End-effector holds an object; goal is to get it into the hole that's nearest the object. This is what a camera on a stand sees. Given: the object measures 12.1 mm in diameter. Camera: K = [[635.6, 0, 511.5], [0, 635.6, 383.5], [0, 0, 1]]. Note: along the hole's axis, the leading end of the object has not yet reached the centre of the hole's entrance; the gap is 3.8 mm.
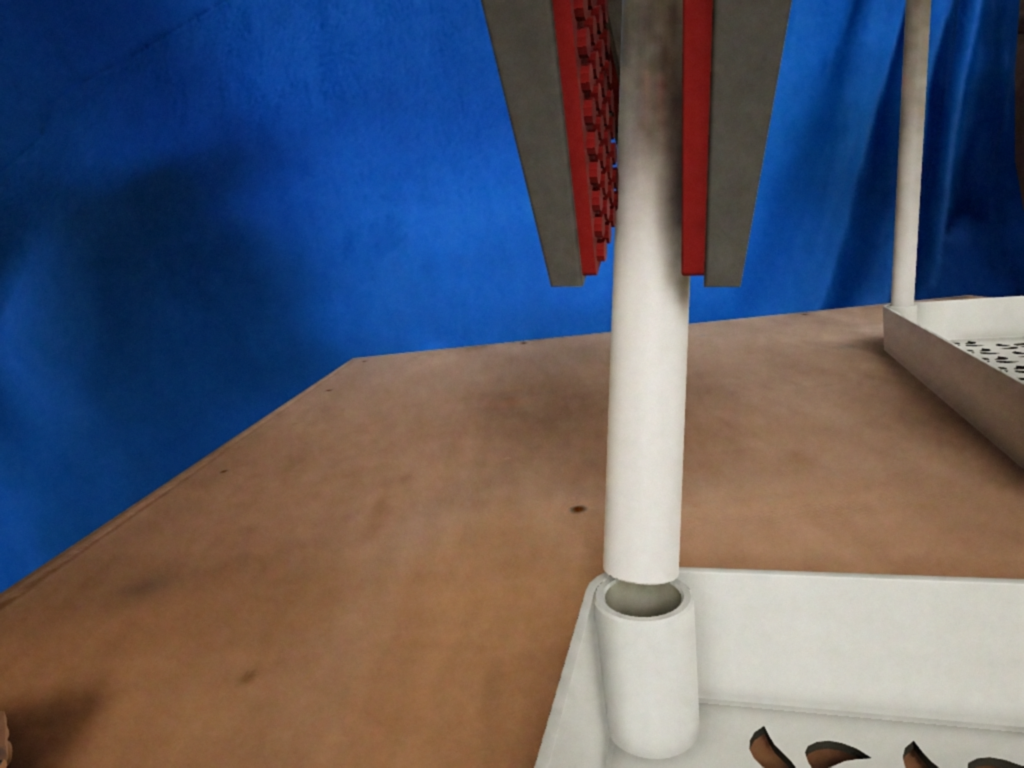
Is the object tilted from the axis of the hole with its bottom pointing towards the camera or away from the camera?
towards

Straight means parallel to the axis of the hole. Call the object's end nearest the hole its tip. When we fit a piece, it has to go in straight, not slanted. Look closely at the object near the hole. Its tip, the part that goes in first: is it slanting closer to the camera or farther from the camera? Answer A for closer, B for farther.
A

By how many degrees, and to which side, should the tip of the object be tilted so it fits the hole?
6° to the right

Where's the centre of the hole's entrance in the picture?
(642, 594)

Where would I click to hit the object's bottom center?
(640, 572)

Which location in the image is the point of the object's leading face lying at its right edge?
(678, 575)

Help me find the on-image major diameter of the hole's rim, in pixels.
76

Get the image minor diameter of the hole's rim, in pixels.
40

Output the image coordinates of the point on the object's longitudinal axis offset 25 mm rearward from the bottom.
(645, 420)

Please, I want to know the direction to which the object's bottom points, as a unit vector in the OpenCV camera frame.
[-0.03, 1.00, 0.04]

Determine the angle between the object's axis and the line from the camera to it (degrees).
72

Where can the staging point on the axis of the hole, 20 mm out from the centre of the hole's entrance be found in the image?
(634, 480)

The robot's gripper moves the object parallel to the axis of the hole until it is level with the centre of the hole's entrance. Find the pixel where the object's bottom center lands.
(641, 593)
